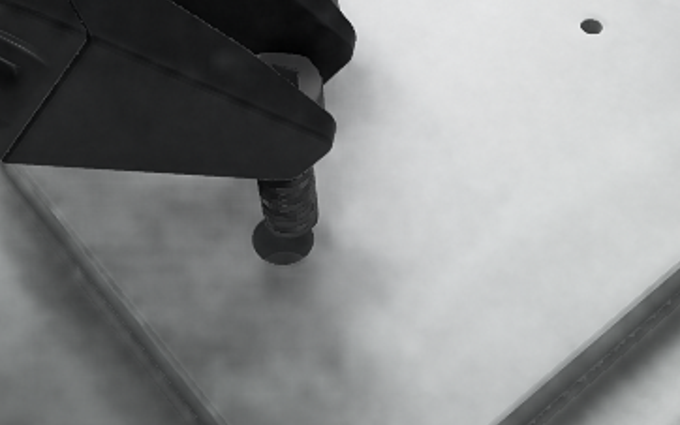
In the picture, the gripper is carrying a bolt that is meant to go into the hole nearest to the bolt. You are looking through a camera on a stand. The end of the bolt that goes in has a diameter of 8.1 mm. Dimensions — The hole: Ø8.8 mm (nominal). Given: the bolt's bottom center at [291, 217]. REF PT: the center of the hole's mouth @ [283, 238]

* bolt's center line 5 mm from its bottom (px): [288, 196]
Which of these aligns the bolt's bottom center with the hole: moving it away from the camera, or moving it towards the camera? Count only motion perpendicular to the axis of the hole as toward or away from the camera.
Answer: towards
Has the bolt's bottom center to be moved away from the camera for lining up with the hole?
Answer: no
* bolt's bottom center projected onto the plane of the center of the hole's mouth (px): [291, 220]
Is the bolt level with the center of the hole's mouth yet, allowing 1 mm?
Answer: yes
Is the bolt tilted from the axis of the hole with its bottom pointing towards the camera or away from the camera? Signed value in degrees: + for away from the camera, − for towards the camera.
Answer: -1
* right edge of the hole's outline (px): [313, 236]
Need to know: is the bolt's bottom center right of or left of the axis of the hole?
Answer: right
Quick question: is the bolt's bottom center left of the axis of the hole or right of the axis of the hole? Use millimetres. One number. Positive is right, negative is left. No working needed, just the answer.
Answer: 1
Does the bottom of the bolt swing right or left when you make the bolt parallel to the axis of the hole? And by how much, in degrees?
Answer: left, 3°
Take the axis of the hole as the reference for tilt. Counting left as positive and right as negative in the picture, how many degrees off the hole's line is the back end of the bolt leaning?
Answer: 3°
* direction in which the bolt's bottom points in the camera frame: [0.11, 0.68, 0.73]
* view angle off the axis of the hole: 35°
